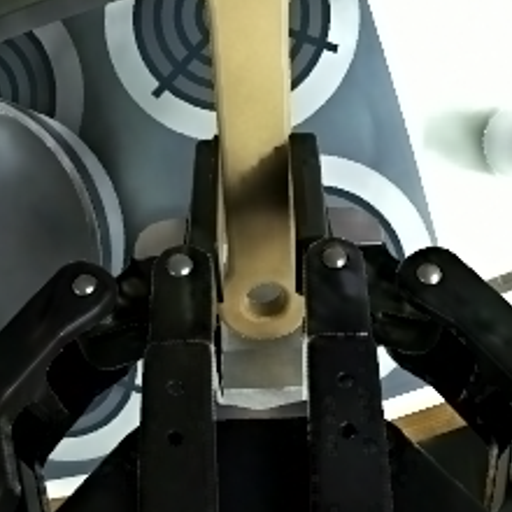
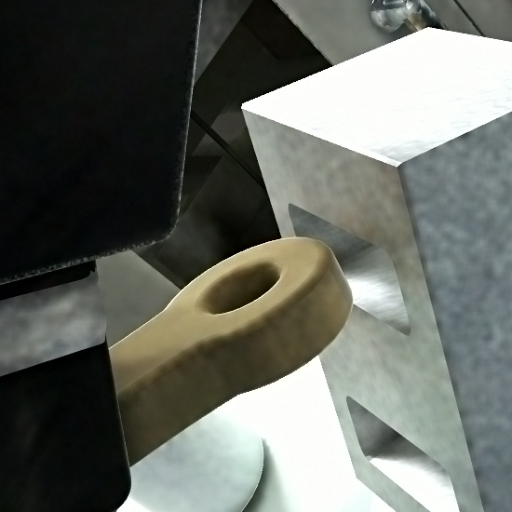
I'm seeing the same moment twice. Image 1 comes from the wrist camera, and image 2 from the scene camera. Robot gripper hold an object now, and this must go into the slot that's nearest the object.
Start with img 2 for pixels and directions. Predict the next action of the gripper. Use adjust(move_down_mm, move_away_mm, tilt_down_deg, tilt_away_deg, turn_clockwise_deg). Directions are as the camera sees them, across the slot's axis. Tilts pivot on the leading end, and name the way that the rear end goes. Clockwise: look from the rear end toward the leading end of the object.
adjust(1.5, 2.7, -7, -3, 5)
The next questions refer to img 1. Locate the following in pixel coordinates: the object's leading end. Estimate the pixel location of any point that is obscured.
(266, 331)
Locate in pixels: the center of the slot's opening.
(271, 331)
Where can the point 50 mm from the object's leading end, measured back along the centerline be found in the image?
(256, 181)
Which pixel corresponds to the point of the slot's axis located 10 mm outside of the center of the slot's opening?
(270, 308)
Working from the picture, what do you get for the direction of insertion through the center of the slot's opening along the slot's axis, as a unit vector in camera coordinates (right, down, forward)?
[0.02, 0.87, 0.50]
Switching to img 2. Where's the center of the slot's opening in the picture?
(345, 265)
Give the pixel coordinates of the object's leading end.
(332, 261)
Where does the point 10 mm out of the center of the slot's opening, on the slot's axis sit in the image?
(290, 293)
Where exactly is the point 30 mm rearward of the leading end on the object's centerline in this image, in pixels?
(165, 373)
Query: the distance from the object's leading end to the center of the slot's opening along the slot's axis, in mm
2.7 mm
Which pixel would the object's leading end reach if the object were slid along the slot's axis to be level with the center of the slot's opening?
(346, 254)
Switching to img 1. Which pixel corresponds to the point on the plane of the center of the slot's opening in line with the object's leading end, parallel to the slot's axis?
(266, 337)
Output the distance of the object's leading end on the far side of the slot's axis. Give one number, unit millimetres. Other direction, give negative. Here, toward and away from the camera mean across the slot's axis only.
-2.6
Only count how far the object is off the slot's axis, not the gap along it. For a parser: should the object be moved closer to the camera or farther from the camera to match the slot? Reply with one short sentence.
It should be moved farther from the camera.
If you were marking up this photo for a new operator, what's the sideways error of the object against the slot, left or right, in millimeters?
Left, 1.7 mm
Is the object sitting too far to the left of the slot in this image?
Yes
